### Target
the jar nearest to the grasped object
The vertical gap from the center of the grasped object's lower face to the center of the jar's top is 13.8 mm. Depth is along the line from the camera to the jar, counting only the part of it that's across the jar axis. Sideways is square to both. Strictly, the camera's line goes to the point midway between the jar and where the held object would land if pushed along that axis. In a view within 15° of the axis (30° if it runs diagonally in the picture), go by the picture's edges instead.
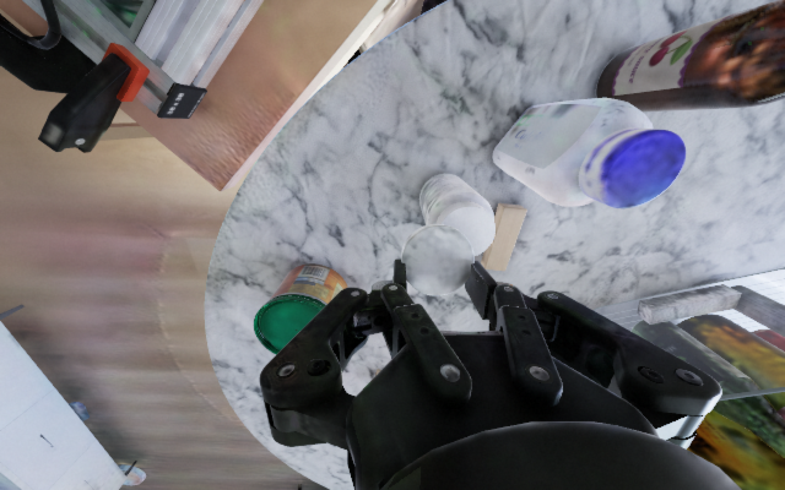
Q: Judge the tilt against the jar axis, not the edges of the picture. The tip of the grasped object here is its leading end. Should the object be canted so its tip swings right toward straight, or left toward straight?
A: Right

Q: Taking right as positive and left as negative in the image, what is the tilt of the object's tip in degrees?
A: -9°

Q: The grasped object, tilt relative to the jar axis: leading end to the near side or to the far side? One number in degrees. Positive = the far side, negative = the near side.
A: 16

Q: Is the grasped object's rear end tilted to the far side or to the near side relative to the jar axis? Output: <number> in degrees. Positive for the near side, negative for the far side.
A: 16

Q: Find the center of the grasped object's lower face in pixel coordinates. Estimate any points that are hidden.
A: (434, 257)

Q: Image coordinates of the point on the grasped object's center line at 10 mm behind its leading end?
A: (437, 260)

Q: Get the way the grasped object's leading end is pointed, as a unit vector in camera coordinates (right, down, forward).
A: [-0.01, -0.13, 0.99]

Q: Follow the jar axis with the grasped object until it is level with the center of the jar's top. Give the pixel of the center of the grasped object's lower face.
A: (431, 248)

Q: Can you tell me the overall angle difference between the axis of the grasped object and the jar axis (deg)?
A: 18
